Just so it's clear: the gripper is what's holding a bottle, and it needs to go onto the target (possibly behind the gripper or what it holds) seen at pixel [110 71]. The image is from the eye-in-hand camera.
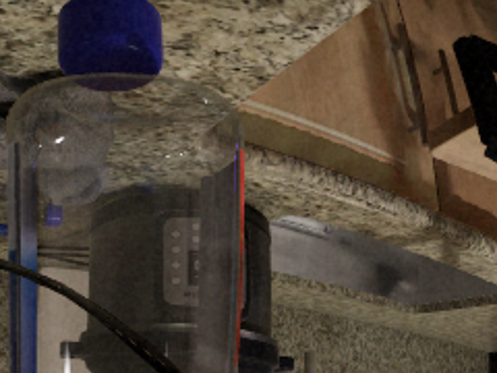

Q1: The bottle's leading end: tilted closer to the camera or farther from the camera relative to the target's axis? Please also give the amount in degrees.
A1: 14 deg closer

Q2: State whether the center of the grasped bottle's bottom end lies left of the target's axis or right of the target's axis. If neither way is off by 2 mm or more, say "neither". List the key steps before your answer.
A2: Leading end at (122, 98), target at (110, 71)
Gap along the axis ≈ 11.6 mm
Pushed straight on, it lands at (121, 65)
Its miss has a component of 10.7 px right
Scale that way ≈ 3.5 px/mm
Offset = 10.7 / 3.5 = 3.1 mm
Final answer: right

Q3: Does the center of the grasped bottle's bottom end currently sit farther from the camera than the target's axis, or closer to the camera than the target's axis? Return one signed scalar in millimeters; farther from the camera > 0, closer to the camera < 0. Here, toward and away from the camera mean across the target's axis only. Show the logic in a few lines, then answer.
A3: Leading end at (122, 98), target at (110, 71)
Gap along the axis ≈ 11.6 mm
Pushed straight on, it lands at (121, 65)
Its miss has a component of 6.2 px closer to the camera
Scale that way ≈ 1.82 px/mm
Offset = 6.2 / 1.82 = 3.4 mm
Final answer: -3.4
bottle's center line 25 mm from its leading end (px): (123, 183)
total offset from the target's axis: 4.5 mm
